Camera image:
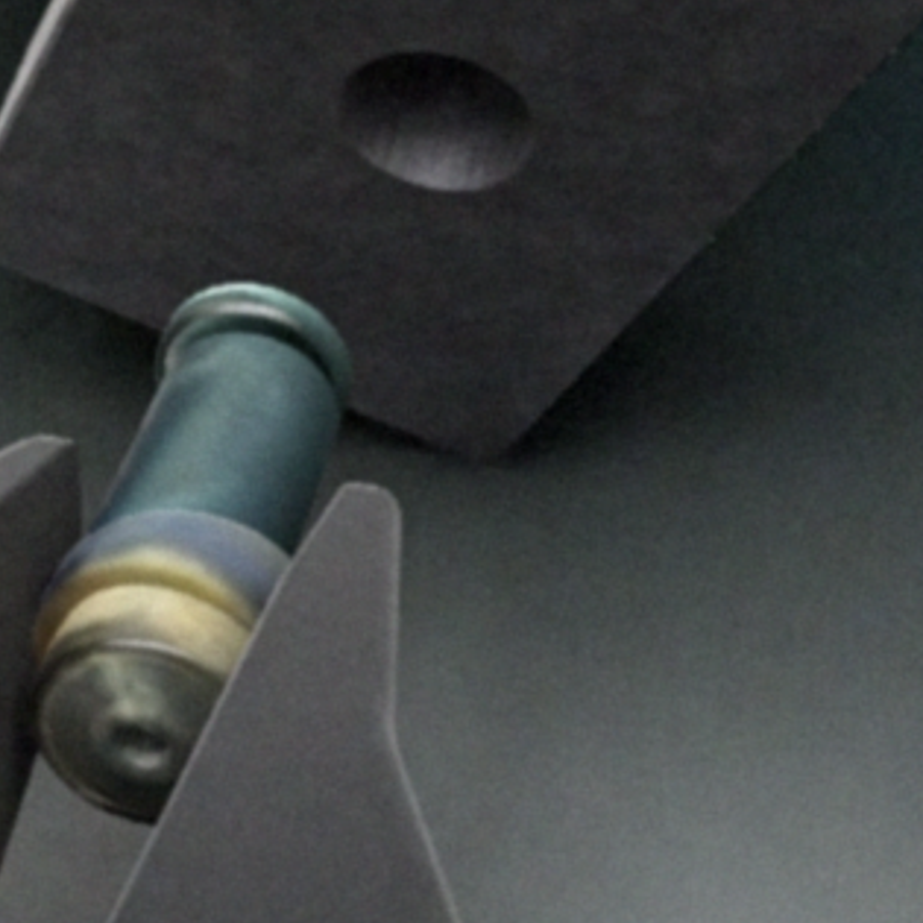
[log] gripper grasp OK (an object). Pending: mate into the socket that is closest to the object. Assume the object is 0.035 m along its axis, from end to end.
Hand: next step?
Swing the object's back end 3° right and 16° to the far side, pivoting on its leading end. Move the object 8.7 mm right and 4.5 mm to the near side. Then guide it straight in.

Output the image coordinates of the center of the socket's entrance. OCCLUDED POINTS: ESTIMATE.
x=436, y=123

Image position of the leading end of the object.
x=258, y=361

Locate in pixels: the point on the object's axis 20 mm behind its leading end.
x=182, y=559

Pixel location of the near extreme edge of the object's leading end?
x=278, y=285

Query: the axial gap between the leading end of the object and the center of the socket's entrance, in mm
22.2 mm

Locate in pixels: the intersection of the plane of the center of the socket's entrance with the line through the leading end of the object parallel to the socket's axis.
x=322, y=132

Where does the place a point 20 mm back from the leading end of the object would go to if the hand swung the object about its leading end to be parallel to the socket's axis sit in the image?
x=188, y=615
